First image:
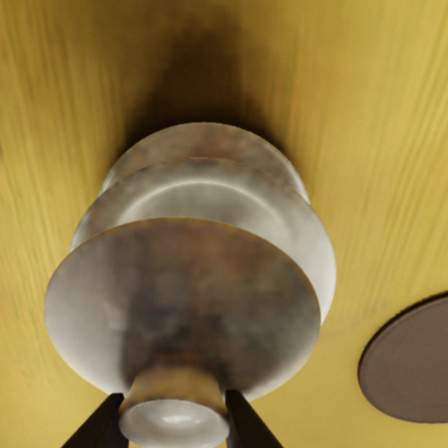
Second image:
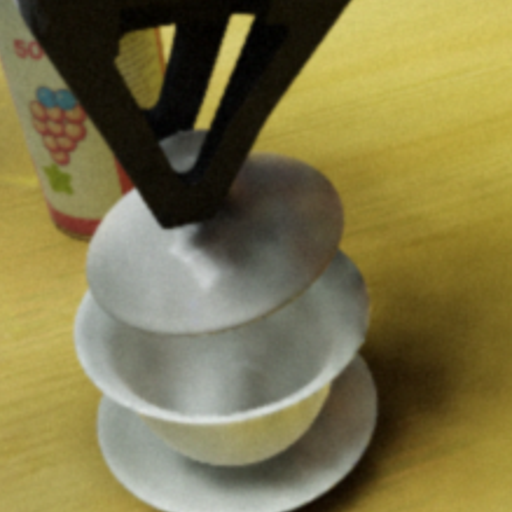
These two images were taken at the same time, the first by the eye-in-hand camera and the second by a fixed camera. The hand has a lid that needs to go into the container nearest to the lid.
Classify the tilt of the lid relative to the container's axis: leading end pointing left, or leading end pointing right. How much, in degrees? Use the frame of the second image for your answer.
right, 7.6°

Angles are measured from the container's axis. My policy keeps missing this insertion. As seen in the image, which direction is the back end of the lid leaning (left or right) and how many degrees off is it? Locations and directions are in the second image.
Left, 7.6 degrees

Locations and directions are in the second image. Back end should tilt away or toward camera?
away

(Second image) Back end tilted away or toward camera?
toward

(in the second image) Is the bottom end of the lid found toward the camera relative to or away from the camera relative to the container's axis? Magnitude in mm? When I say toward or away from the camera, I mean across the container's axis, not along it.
away, 5 mm

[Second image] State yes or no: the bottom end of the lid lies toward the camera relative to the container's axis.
no
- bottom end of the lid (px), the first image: (179, 332)
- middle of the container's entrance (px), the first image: (198, 293)
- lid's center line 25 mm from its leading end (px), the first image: (174, 413)
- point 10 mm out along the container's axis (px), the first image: (197, 311)
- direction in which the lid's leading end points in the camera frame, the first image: [0.06, -0.66, 0.75]
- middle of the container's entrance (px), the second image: (220, 308)
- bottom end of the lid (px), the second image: (213, 239)
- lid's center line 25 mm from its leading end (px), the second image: (189, 169)
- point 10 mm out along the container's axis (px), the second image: (216, 283)
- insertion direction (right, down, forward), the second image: [0.11, 0.72, 0.69]
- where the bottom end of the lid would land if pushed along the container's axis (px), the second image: (222, 298)
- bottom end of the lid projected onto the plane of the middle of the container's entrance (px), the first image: (184, 288)
